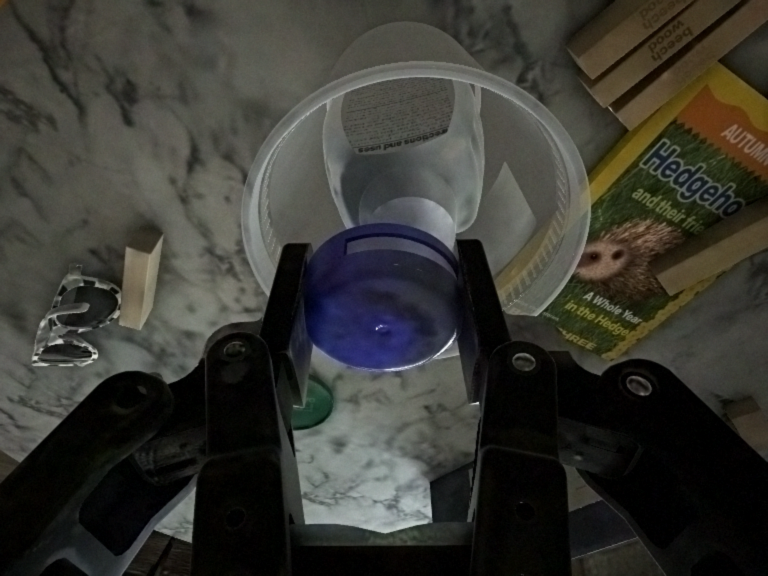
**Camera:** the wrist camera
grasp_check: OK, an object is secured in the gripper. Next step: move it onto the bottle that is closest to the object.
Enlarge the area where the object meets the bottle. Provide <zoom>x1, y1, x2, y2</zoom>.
<zoom>220, 50, 560, 390</zoom>
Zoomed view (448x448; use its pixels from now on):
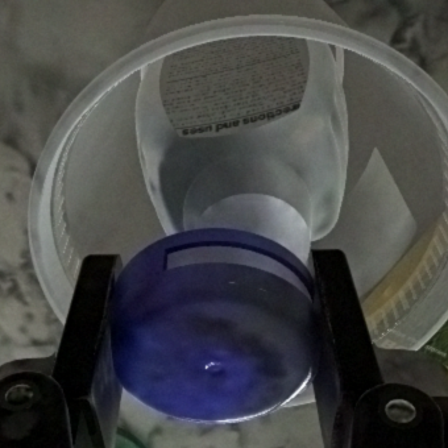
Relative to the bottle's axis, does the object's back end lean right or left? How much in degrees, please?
0 deg
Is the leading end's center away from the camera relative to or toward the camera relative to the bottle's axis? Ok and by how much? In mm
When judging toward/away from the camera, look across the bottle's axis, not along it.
9.6 mm toward
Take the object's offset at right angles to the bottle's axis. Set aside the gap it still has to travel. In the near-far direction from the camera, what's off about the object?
It's too near the camera.
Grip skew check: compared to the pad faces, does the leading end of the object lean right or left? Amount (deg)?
1 deg right
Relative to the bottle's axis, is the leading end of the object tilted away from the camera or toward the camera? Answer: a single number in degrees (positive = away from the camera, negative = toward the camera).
-6
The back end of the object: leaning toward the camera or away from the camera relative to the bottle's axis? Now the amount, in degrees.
6 deg away
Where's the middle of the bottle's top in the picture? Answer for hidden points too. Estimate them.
(249, 247)
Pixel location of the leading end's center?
(215, 307)
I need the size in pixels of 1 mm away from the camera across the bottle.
3.3
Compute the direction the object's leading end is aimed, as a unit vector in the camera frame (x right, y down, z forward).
[0.00, -0.71, 0.70]
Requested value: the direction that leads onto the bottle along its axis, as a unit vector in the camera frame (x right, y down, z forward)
[0.01, -0.64, 0.77]
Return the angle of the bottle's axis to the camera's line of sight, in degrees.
34
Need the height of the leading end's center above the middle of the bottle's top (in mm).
35.2
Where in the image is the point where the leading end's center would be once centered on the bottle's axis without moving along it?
(255, 342)
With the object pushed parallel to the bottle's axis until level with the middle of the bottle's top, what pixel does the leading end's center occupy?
(216, 214)
